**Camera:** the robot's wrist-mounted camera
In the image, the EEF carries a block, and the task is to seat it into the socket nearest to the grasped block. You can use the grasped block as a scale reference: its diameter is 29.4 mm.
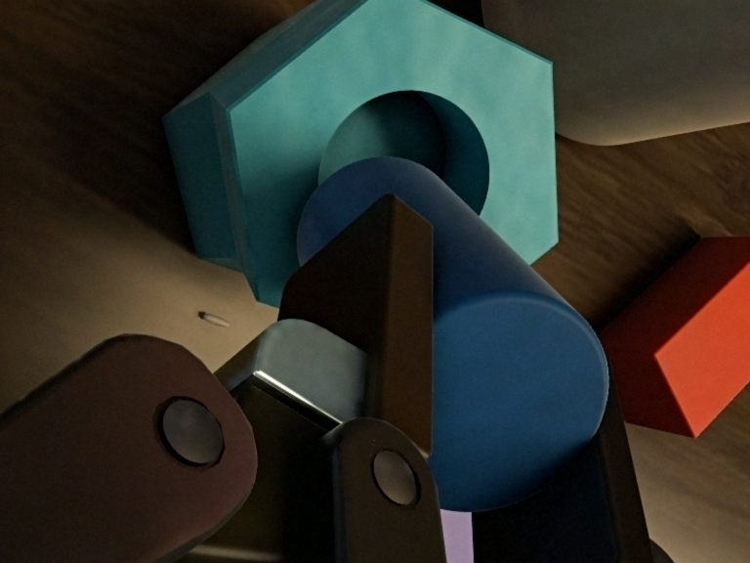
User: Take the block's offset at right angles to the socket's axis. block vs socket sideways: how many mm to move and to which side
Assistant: 6.0 mm, right

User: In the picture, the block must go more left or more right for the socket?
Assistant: More right

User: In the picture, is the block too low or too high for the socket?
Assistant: It's too low in the picture.

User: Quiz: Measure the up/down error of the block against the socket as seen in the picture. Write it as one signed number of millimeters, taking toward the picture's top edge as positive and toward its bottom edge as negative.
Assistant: -8.8 mm

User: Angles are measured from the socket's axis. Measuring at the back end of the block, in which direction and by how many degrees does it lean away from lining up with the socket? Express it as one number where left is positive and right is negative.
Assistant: +3°

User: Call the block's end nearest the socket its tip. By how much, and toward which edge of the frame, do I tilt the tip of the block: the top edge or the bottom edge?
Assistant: 4° toward the bottom edge

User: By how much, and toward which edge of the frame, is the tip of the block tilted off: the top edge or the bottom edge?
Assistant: 4° toward the top edge
